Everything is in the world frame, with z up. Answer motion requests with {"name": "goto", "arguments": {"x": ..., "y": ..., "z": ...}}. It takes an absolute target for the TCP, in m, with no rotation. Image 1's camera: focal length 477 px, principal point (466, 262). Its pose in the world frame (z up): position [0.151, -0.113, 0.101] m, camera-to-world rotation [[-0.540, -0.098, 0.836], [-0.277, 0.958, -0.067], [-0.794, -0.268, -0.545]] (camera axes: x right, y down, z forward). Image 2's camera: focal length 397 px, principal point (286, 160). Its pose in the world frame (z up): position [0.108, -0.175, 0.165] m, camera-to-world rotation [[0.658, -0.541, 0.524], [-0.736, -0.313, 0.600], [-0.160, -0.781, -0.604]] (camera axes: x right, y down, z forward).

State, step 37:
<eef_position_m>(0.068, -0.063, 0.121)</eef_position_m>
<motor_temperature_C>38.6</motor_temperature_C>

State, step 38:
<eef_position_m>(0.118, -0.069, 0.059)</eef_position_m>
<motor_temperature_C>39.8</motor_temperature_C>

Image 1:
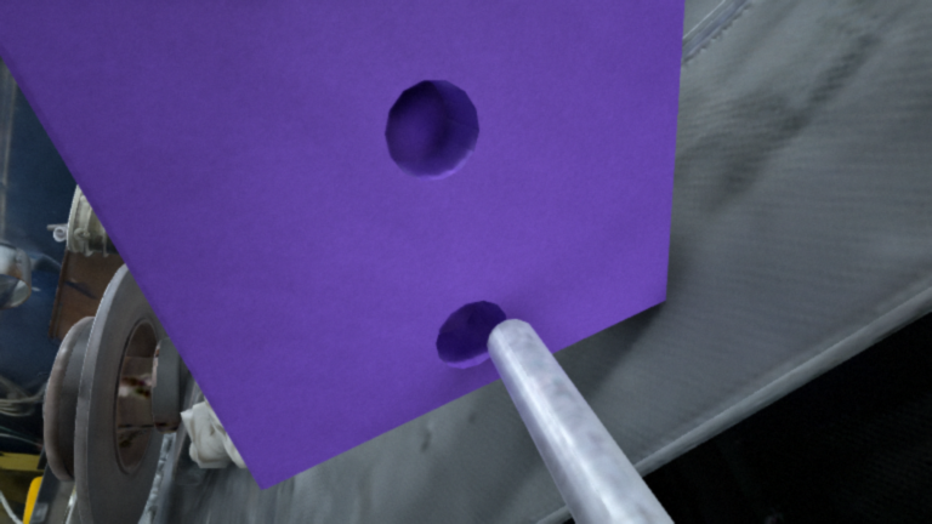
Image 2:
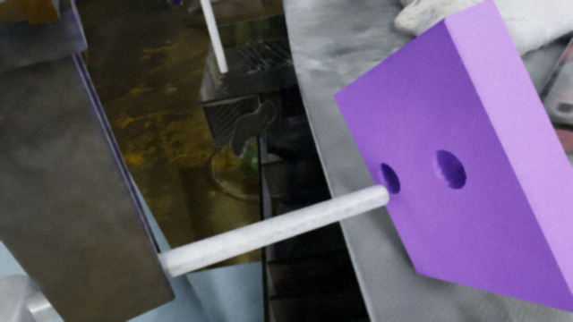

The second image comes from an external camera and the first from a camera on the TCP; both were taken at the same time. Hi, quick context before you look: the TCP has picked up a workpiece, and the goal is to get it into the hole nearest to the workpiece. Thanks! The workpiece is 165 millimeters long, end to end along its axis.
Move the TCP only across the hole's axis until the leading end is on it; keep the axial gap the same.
{"name": "goto", "arguments": {"x": 0.119, "y": -0.065, "z": 0.062}}

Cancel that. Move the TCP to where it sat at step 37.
{"name": "goto", "arguments": {"x": 0.068, "y": -0.063, "z": 0.121}}
